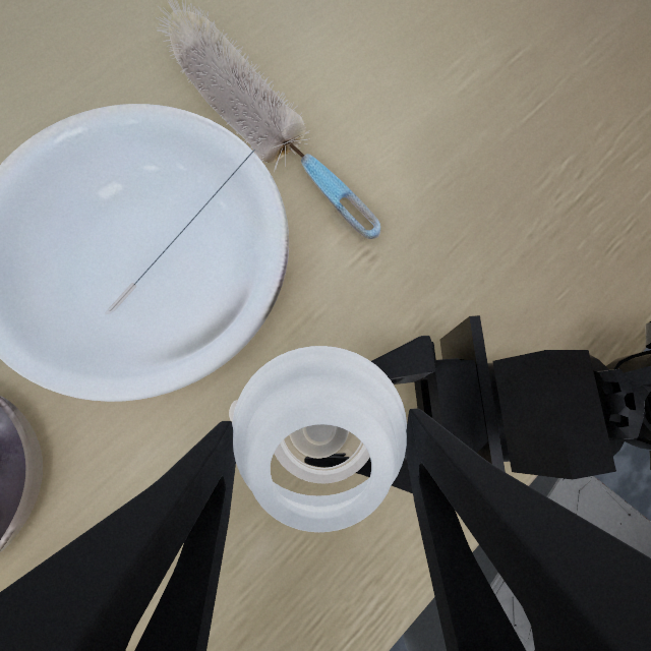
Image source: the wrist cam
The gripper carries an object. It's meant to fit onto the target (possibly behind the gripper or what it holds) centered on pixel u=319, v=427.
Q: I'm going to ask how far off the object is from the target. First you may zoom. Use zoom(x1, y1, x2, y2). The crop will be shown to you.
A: zoom(190, 300, 460, 570)
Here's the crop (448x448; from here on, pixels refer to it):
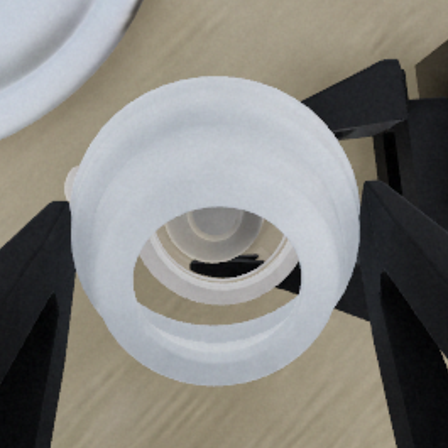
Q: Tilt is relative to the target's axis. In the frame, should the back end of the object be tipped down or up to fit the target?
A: up
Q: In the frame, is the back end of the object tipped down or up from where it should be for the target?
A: down
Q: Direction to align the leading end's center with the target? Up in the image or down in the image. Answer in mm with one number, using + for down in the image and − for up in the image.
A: 0.5
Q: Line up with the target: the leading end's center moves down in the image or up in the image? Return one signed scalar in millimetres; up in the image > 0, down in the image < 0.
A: -0.5
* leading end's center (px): (215, 212)
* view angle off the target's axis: 2°
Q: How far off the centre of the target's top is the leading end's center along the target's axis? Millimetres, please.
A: Unclear from nearly end-on: roughly 15 to 31 mm. A side view would help.
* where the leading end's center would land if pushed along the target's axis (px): (213, 209)
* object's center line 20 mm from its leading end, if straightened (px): (217, 215)
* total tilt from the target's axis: 25°
